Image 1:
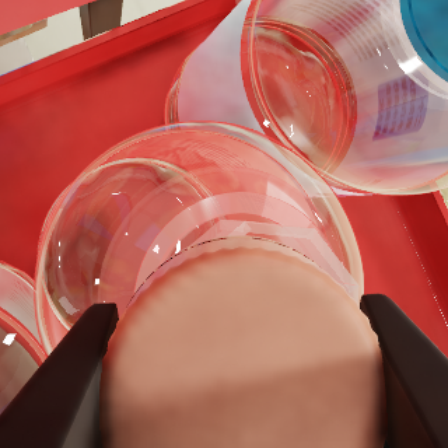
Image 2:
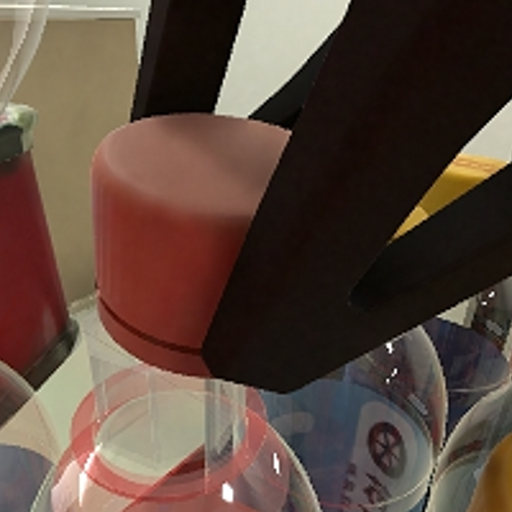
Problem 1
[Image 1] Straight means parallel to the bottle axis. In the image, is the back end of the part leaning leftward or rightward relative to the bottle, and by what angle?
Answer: Leftward, 10°
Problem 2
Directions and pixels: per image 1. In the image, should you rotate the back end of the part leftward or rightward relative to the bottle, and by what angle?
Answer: Rightward, 10°
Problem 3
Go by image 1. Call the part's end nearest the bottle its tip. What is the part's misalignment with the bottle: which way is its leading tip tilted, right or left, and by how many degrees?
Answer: Right, 10 degrees
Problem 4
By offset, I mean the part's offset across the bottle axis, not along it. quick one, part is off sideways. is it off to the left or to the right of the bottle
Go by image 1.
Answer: to the left
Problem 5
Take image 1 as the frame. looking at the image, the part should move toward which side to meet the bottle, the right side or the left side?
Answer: the right side
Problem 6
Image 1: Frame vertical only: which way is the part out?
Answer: Toward the bottom
